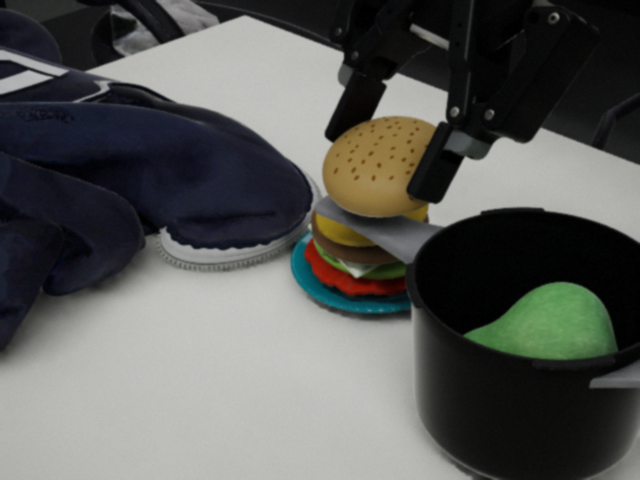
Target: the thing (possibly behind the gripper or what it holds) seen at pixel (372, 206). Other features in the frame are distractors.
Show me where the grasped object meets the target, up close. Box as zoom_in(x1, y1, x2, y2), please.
zoom_in(220, 90, 570, 440)
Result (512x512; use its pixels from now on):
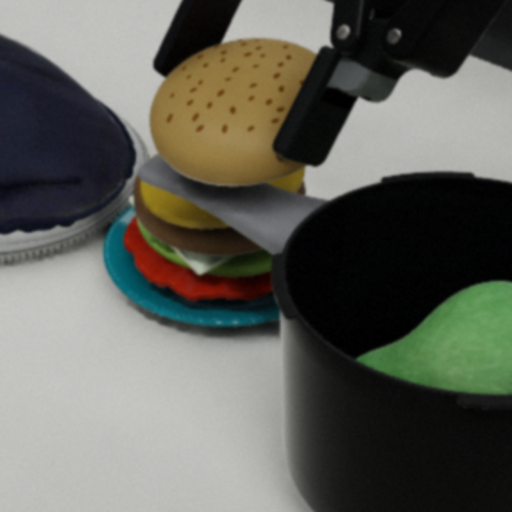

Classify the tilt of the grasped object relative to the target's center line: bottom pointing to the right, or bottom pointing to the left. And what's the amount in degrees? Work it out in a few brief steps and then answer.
Bottom at (248, 121)
20 mm back along its center line: (240, 77)
If it were straight, that would be at (249, 71)
The difference has a component of 9.2 px to the left
At about 2.96 px/mm, that's 9.2 / 2.96 = 3.1 mm
Its tail end leans asin(3.1 / 20) = 9° that way, so its bottom points to the right
Final answer: right, 9 degrees

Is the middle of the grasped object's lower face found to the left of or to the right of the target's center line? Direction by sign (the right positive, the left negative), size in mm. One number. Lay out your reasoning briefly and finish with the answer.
Bottom at (248, 121), target at (223, 169)
Gap along the axis ≈ 47.8 mm
Pushed straight on, it lands at (245, 232)
Its miss has a component of 23.5 px to the right
Scale that way ≈ 2.61 px/mm
Offset = 23.5 / 2.61 = 9.0 mm
Final answer: +9.0

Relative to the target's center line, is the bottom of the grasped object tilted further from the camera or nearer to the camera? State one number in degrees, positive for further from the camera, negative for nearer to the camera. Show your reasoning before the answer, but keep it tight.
If it were straight, the grasped object would be seen about 59° from end-on
It's seen about 50° from end-on
Its tail end leans 59 - 50 = 9° nearer to the camera, so its bottom points further from the camera
Final answer: +9

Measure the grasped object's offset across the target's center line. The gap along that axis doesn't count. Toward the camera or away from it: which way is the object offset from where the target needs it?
Toward

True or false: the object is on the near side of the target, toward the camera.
True

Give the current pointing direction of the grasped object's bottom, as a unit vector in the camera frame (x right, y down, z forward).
[0.19, 0.70, 0.68]

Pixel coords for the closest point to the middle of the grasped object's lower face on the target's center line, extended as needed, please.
(224, 63)

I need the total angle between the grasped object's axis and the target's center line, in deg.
13 degrees
